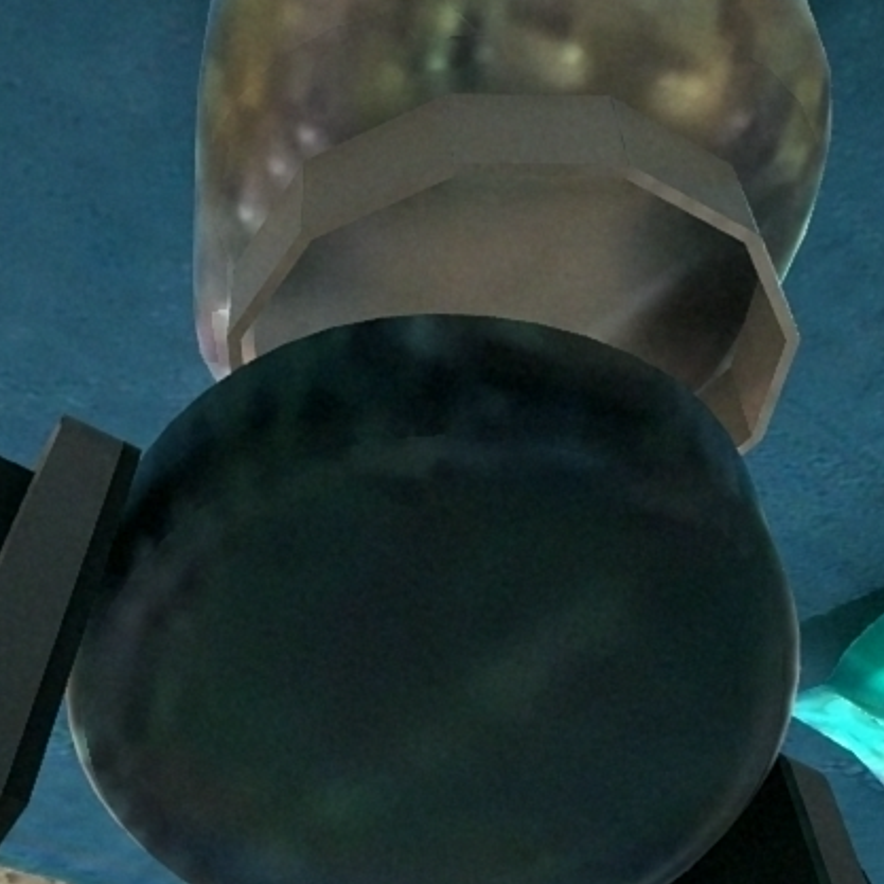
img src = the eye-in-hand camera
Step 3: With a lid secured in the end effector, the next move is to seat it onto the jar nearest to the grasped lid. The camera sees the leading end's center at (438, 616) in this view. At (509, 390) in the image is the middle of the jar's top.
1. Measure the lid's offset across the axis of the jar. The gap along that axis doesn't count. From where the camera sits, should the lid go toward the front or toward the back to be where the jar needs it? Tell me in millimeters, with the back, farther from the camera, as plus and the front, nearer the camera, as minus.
-5.6 mm
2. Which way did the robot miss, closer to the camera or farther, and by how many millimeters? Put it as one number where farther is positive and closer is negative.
+5.6 mm
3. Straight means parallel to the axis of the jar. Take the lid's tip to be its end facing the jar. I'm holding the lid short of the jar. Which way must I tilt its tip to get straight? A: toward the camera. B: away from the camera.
A
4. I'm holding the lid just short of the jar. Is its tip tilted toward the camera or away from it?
Away from the camera.
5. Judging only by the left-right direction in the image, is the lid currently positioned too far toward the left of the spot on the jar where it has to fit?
Yes
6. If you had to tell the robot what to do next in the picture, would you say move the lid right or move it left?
I'd say move it right.
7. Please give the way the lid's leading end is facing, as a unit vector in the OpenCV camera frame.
[-0.02, -0.53, 0.85]
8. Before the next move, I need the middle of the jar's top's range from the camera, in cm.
12.8 cm
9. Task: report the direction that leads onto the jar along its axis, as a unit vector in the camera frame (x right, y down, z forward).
[-0.04, -0.72, 0.69]
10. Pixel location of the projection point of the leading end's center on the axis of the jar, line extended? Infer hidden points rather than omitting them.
(531, 576)
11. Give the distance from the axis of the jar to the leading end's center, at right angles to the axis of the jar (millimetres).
10.8 mm
